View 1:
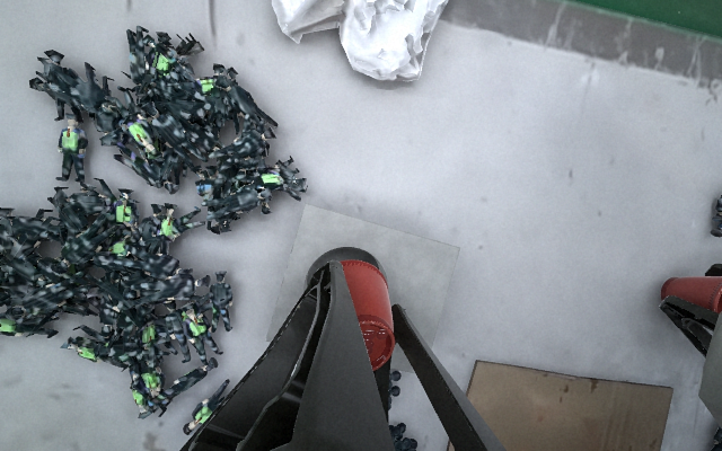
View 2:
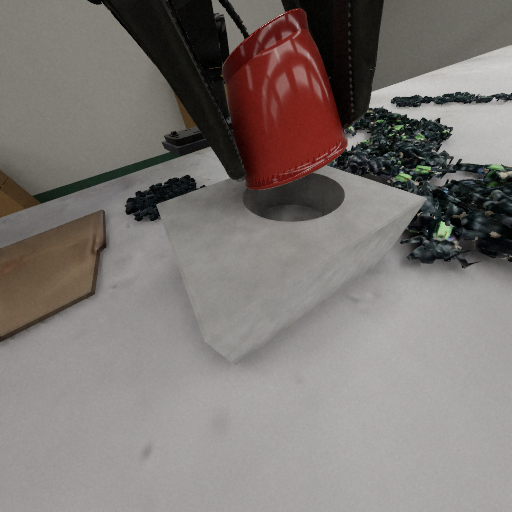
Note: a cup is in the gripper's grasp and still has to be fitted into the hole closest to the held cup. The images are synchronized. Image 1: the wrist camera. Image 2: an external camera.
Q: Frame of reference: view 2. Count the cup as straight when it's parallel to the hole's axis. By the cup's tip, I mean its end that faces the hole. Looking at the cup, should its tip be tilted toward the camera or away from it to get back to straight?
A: away

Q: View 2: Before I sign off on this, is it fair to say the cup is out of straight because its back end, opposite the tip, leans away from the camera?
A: Yes

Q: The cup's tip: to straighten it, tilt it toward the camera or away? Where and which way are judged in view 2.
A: Away, by 6°.

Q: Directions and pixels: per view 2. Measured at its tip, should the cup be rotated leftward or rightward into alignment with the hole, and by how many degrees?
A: Leftward, 18°

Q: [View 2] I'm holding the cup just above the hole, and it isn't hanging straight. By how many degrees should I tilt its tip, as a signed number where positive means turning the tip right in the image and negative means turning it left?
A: -18°
